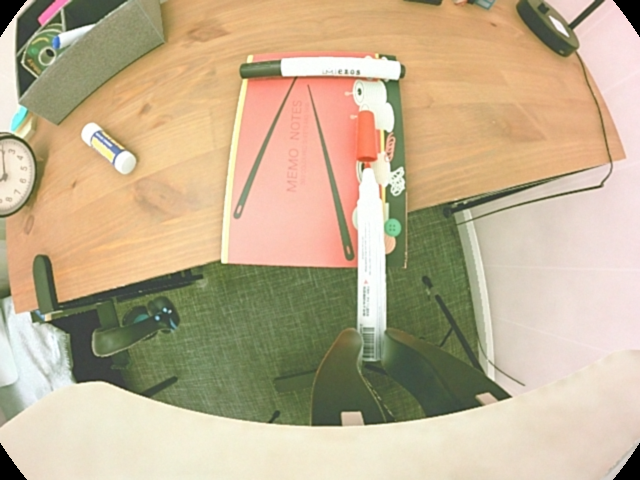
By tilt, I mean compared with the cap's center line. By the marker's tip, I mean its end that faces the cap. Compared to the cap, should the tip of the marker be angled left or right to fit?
Right.
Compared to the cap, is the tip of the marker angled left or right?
Left.
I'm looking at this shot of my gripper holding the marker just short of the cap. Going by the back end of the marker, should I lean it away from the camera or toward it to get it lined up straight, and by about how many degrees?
Away from the camera, 15°
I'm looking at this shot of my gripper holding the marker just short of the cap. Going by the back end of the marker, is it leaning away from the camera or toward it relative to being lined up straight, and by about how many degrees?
Toward the camera, 15°
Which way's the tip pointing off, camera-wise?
Away from the camera.
